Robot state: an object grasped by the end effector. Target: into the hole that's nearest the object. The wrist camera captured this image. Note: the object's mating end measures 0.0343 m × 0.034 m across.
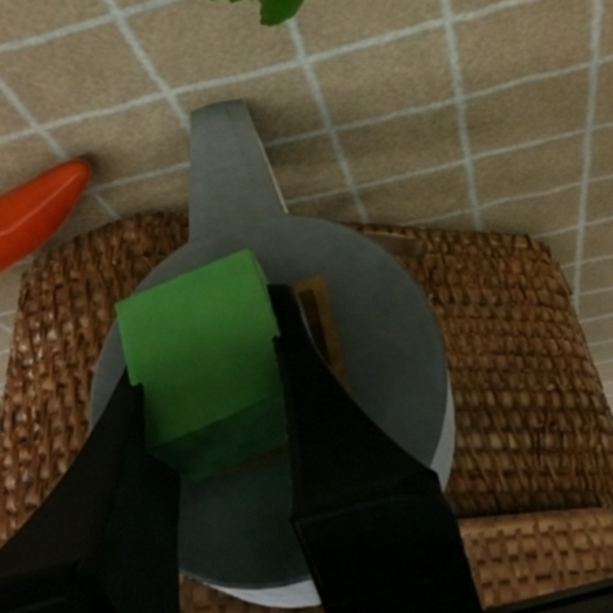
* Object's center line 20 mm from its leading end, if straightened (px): [218, 359]
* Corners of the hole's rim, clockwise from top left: [186, 324], [313, 288], [345, 425], [201, 465]
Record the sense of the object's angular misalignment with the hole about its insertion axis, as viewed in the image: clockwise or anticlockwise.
anticlockwise
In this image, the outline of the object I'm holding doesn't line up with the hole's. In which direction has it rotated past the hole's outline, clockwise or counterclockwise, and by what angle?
Counterclockwise, 8°.
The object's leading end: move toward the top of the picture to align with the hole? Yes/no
Yes
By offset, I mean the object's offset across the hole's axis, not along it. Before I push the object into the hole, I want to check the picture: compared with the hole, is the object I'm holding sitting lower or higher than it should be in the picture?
lower
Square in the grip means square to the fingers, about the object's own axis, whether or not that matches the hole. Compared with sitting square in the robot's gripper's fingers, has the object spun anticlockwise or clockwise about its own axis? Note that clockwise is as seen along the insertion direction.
Anticlockwise
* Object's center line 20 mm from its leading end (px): [219, 361]
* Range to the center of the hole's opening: 19.8 cm
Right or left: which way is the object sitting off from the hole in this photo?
left
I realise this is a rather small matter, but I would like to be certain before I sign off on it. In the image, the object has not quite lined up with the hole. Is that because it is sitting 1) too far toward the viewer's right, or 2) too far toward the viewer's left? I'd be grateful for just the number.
2
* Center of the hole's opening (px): [260, 371]
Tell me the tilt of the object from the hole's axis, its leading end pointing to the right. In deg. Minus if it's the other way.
-1
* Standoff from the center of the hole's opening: 1 mm
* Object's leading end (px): [241, 387]
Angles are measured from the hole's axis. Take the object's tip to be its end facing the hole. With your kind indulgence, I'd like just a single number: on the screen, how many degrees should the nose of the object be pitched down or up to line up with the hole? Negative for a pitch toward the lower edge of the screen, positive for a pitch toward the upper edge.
-2°
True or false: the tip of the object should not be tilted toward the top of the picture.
True
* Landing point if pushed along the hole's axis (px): [242, 388]
